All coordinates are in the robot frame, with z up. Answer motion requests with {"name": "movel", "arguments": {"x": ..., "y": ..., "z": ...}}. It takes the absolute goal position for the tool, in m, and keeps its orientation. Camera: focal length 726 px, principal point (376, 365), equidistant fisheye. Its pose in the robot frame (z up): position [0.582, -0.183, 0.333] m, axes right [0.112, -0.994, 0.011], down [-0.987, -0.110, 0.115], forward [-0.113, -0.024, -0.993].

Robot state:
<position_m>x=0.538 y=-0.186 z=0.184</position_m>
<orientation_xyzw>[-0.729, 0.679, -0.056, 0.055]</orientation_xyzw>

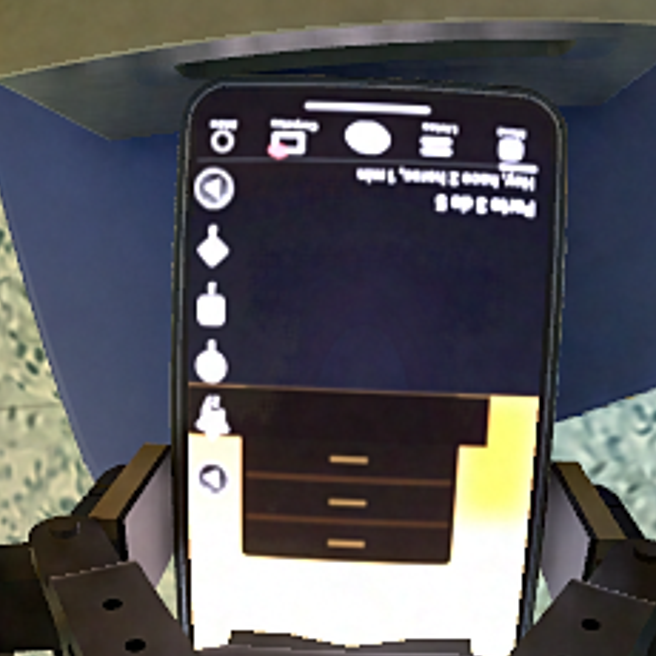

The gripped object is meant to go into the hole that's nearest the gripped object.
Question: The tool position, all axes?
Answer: x=0.538 y=-0.186 z=0.184

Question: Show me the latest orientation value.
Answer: [-0.729, 0.679, -0.056, 0.055]
